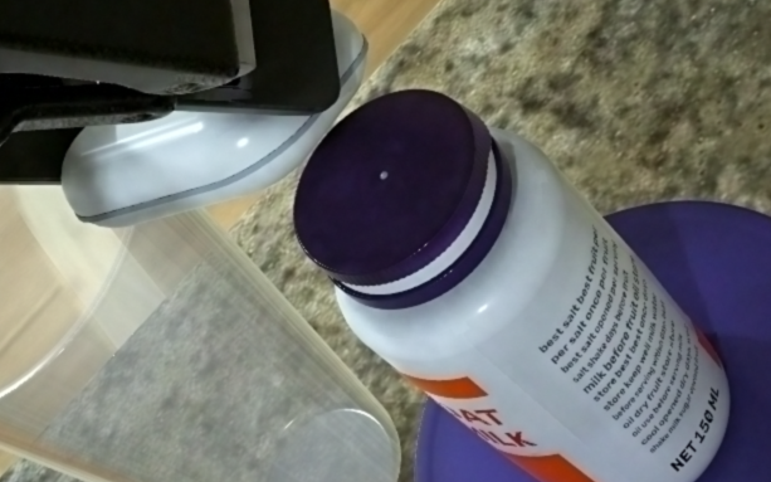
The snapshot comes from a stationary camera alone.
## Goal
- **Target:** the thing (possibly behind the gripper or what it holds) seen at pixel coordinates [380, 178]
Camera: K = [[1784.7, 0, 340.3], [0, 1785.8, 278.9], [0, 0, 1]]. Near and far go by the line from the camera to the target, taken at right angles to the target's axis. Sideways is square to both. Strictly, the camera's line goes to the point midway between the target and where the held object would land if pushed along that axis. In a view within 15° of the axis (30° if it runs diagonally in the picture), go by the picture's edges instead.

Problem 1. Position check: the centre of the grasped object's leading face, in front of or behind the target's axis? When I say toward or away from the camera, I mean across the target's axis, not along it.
Behind

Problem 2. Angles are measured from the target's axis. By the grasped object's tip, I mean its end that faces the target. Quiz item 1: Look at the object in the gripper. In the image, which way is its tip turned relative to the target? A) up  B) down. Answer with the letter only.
B

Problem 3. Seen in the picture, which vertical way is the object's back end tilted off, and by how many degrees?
Up, 12°

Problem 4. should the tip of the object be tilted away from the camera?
yes

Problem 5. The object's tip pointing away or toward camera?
toward
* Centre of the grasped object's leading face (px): (239, 157)
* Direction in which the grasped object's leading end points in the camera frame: [0.53, 0.75, 0.40]
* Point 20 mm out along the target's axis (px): (320, 121)
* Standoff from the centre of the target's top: 12.5 mm
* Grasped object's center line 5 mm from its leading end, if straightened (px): (223, 143)
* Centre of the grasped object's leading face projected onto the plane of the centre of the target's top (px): (277, 191)
